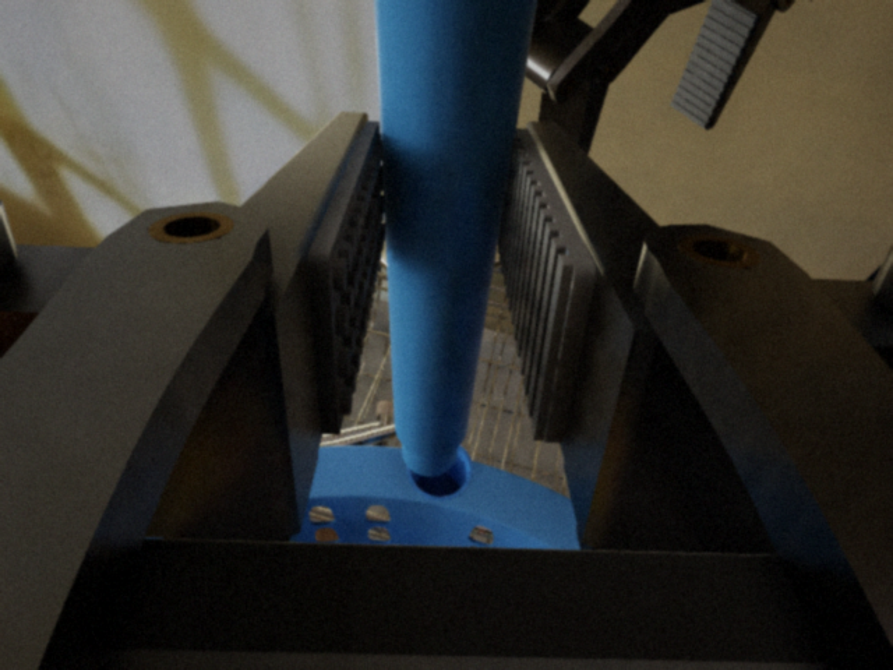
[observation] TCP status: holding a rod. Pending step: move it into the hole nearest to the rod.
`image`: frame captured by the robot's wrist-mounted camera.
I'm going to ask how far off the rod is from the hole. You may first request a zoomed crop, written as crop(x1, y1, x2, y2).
crop(360, 340, 550, 530)
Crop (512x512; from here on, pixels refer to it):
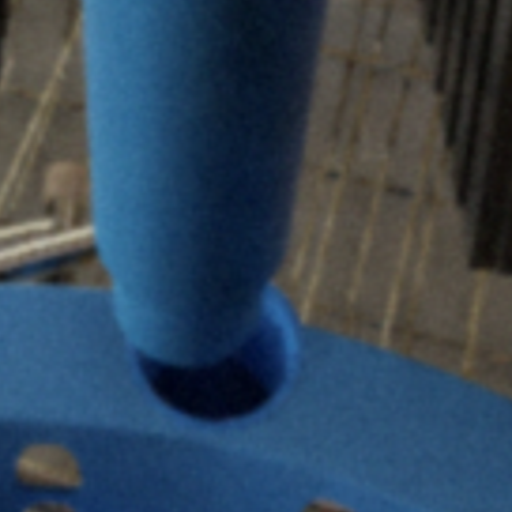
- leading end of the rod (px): (188, 300)
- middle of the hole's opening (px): (215, 344)
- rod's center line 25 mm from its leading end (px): (194, 194)
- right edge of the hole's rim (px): (293, 352)
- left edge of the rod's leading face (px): (114, 293)
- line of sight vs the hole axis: 23°
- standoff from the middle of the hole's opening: 16.2 mm
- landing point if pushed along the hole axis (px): (183, 355)
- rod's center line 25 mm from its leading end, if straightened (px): (195, 197)
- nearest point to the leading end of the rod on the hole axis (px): (222, 288)

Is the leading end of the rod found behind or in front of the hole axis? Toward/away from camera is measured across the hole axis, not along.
in front

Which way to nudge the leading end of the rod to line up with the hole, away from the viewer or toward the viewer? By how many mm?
1.9 mm away

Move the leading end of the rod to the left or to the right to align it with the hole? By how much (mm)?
3.9 mm right

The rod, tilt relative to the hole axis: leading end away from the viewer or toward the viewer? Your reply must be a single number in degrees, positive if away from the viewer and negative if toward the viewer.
-1
